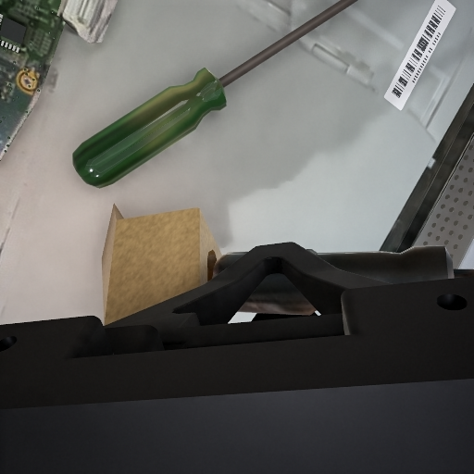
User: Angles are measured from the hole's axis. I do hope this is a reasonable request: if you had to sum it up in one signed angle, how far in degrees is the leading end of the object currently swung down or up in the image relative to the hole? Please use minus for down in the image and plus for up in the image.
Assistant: +6.4°

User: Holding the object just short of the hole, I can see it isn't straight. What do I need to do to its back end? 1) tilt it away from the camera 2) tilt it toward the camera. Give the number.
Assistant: 1

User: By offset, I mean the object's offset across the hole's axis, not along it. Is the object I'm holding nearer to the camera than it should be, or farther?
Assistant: It's nearer than it should be.

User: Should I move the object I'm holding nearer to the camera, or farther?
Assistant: I should move it farther.
